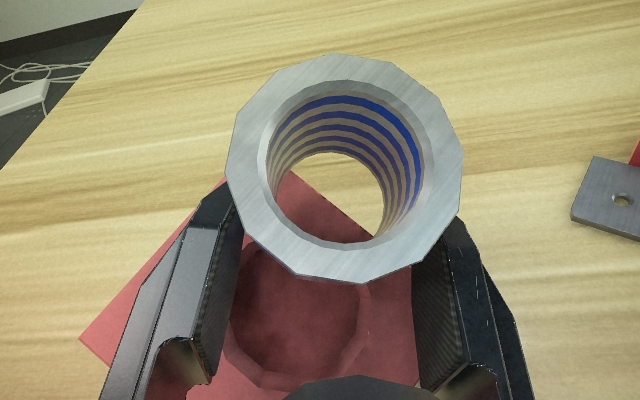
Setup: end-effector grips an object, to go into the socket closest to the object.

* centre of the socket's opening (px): (293,308)

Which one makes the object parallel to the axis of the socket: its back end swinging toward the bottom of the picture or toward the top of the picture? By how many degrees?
0 deg
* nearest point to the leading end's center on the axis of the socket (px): (292,310)
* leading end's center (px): (330,204)
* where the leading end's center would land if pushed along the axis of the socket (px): (327,211)
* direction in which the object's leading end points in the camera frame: [-0.05, 0.20, 0.98]

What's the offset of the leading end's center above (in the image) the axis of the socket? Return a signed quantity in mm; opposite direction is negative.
30.6

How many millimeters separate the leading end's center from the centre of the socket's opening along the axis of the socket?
Can't tell exactly when looking along the axis: roughly 3 to 17 mm. A look from the side would settle it.

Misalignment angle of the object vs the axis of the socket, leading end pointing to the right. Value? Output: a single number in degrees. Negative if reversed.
0

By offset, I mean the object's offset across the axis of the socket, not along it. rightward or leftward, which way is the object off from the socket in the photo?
rightward

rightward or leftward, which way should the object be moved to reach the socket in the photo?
leftward
